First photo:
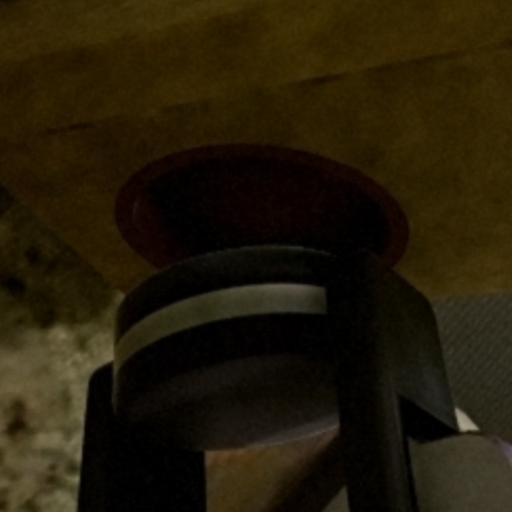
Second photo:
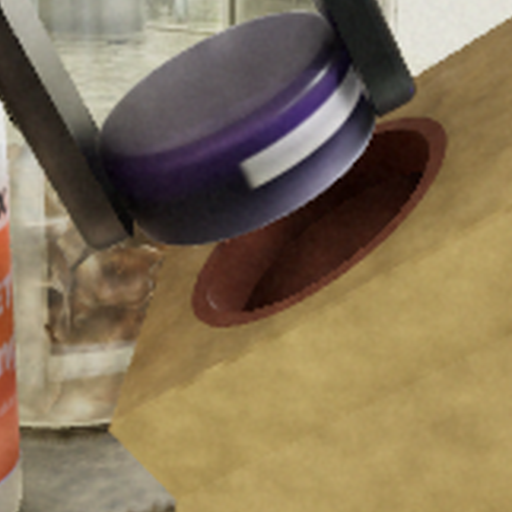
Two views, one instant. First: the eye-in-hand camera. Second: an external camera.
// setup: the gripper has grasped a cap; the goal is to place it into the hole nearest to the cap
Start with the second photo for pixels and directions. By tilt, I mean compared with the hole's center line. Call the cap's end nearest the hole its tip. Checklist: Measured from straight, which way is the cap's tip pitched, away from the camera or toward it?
The tip is pitched 7° away from the camera.
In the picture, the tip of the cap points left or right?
left
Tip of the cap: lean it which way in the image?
Right
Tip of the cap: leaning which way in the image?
Left
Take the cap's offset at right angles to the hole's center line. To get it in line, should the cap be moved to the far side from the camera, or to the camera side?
To the far side from the camera, 0.8 mm.
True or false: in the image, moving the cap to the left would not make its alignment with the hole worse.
False
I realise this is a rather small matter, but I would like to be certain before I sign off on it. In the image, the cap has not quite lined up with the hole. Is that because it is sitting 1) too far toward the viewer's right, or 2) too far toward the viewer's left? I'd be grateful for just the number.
2
